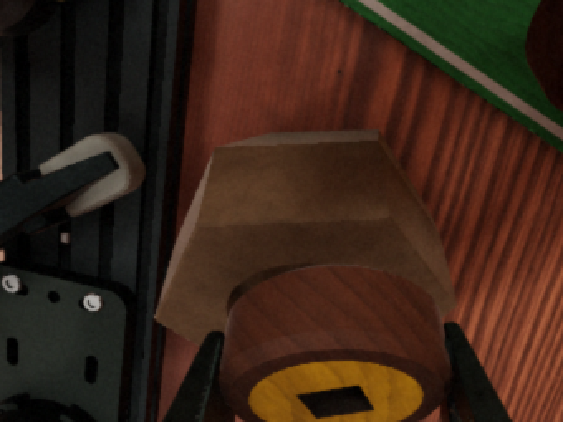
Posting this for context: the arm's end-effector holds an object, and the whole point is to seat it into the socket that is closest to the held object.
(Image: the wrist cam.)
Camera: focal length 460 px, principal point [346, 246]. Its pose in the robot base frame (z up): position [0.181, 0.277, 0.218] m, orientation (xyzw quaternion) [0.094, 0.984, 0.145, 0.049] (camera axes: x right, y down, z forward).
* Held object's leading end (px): [334, 323]
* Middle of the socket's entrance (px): [306, 314]
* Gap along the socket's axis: 24 mm
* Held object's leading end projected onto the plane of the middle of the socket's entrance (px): [332, 250]
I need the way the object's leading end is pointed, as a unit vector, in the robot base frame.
[-0.01, -0.53, -0.85]
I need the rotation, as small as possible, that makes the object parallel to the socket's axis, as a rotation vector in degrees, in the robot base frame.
[0, -1, 0]
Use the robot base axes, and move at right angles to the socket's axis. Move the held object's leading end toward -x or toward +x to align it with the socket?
+x
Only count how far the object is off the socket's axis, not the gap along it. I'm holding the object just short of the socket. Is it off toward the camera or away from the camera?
It's off toward the camera.
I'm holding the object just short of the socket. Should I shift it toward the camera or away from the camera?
I should shift it away from the camera.
